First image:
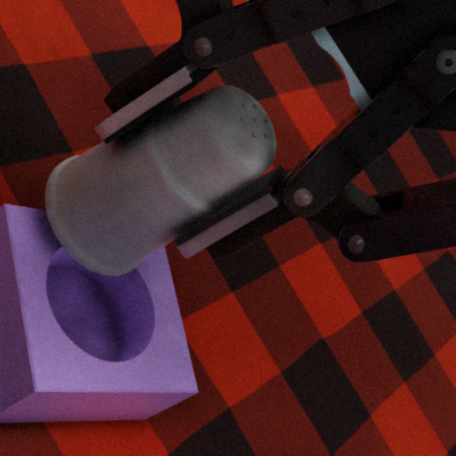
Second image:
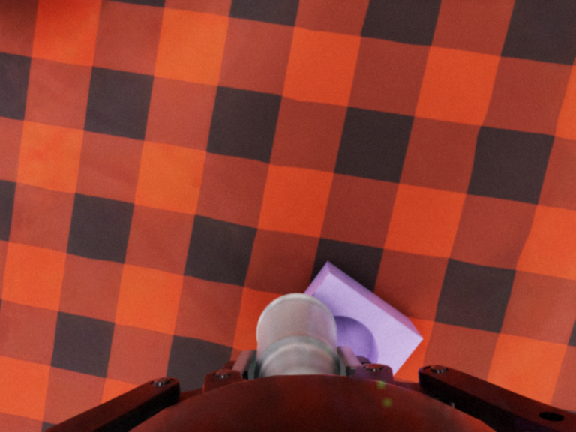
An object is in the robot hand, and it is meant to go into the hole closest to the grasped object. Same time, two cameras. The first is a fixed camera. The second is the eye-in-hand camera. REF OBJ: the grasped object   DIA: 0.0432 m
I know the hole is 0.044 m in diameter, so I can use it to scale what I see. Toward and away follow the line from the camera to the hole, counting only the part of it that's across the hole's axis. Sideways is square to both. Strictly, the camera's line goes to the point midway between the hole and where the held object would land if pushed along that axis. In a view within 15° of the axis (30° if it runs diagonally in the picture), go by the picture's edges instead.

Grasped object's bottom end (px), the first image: (96, 216)
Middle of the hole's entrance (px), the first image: (102, 299)
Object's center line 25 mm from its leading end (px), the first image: (145, 186)
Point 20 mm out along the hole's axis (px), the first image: (140, 274)
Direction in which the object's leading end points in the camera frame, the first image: [-0.72, 0.38, 0.59]
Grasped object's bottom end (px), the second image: (296, 331)
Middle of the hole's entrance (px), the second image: (338, 353)
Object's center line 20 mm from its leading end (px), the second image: (297, 348)
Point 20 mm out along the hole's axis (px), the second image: (340, 372)
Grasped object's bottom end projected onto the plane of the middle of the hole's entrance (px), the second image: (297, 326)
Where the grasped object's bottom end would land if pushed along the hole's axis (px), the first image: (85, 225)

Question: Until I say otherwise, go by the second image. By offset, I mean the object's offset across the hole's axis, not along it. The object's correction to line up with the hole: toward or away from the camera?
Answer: Away
